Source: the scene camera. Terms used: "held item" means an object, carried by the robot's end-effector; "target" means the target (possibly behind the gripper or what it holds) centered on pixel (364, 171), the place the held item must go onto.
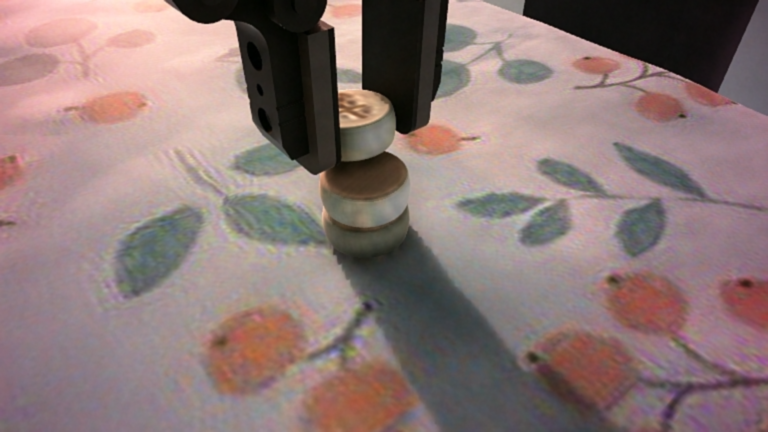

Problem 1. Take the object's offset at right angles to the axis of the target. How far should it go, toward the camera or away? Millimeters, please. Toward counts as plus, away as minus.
+10.5 mm
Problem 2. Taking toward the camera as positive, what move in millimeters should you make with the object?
10.5 mm
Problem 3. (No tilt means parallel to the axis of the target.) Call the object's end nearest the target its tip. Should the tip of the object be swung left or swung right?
It should be swung left.
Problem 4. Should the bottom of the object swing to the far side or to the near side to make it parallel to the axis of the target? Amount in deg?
4 deg to the far side
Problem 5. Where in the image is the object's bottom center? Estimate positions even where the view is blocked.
(351, 140)
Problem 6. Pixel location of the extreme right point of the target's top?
(408, 169)
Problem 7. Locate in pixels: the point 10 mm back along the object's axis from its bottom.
(348, 107)
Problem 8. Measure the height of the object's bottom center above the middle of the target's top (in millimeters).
3.2
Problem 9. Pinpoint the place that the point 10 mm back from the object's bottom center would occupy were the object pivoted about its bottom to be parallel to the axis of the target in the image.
(349, 108)
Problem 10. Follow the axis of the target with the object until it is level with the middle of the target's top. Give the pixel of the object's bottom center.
(352, 149)
